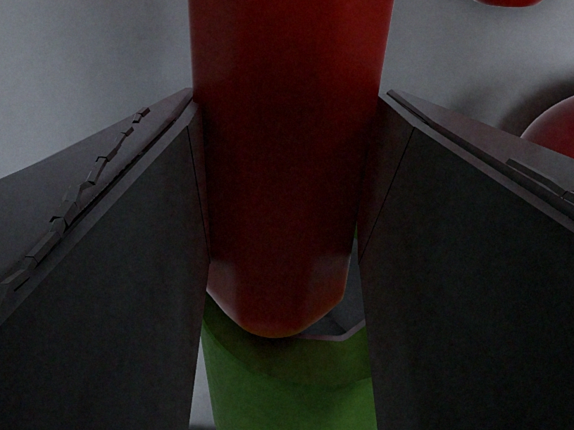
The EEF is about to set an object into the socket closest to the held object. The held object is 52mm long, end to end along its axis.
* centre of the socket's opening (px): (314, 279)
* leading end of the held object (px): (272, 306)
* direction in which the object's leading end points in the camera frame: [0.01, 0.73, 0.68]
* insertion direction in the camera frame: [0.05, 0.66, 0.75]
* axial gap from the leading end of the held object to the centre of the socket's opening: 0.06 cm
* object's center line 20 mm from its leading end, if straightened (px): (273, 195)
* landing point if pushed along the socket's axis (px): (272, 309)
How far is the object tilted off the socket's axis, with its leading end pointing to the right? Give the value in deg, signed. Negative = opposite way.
-2
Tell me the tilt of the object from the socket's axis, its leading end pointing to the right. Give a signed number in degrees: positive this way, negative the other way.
-2
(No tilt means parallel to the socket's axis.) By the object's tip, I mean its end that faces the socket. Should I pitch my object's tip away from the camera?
Yes.
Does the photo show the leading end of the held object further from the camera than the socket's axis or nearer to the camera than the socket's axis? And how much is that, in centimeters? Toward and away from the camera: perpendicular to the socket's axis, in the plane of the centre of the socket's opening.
0.54 cm nearer
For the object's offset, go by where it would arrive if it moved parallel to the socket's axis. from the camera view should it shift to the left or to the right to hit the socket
to the right
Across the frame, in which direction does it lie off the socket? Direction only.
left
